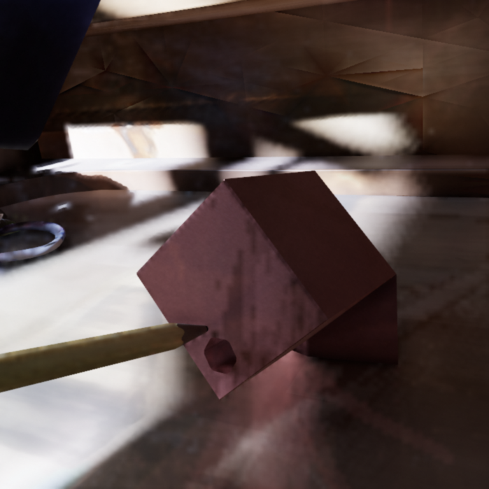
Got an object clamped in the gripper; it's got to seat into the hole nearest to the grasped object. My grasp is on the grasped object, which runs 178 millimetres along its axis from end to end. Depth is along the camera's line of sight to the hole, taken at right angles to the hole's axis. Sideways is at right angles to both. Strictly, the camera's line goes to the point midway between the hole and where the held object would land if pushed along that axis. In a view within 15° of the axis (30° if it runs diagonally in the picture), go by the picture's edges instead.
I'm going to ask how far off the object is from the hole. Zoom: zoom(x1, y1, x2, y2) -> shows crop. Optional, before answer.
zoom(140, 240, 280, 380)
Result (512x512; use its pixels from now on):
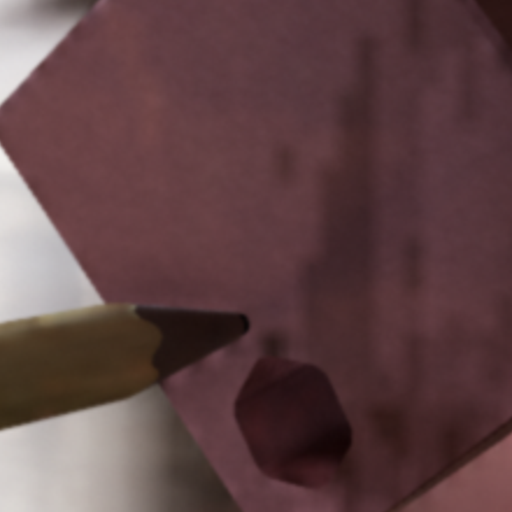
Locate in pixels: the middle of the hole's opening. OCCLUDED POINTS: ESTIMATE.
(291, 422)
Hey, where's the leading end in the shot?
(243, 323)
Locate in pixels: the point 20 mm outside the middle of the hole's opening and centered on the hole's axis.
(144, 506)
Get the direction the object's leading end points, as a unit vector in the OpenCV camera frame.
[0.52, 0.00, 0.85]
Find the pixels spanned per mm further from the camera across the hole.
9.2
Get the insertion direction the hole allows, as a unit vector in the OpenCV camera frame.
[0.52, -0.15, 0.84]
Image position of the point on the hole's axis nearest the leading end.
(281, 428)
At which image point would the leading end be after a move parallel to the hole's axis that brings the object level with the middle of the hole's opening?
(254, 318)
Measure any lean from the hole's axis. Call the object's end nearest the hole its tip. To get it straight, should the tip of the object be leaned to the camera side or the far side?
Lean it 4° to the camera side.
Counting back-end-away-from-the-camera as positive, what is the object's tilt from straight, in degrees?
-4 degrees
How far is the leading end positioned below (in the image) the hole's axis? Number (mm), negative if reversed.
-9
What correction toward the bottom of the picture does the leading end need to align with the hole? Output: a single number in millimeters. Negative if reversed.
9
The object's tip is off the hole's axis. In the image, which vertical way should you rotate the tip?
Up
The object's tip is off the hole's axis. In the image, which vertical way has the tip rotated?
Down
